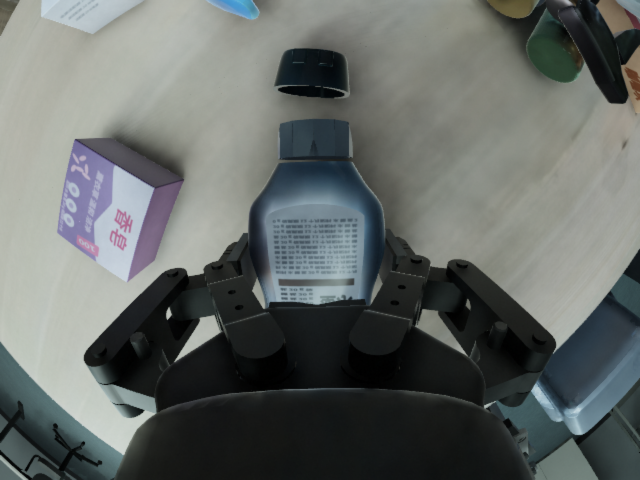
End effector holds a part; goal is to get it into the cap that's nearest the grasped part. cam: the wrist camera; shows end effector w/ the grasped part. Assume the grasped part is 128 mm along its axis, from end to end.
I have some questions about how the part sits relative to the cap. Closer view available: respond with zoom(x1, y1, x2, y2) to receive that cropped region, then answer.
zoom(160, 60, 470, 370)
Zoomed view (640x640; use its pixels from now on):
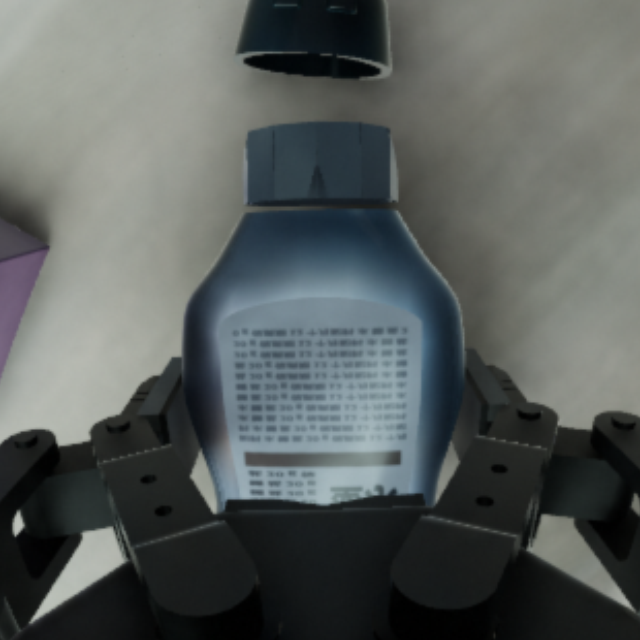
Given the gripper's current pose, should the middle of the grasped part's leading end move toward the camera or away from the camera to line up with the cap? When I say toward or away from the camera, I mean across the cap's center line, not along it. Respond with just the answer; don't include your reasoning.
away
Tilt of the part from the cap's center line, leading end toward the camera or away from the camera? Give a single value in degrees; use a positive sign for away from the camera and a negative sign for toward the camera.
6.7
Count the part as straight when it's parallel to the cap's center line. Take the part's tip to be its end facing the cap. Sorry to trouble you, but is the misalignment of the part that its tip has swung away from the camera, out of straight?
Yes
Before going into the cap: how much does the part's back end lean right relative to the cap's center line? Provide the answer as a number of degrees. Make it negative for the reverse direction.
5.8
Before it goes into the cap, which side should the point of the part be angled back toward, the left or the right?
It should be angled back toward the right.
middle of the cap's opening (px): (312, 66)
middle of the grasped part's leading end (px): (318, 134)
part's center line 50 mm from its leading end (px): (323, 348)
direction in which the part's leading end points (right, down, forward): [-0.02, -0.97, -0.23]
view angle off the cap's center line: 80.4 deg
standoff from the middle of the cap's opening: 18 mm
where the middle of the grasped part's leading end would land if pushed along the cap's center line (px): (325, 57)
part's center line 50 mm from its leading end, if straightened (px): (301, 341)
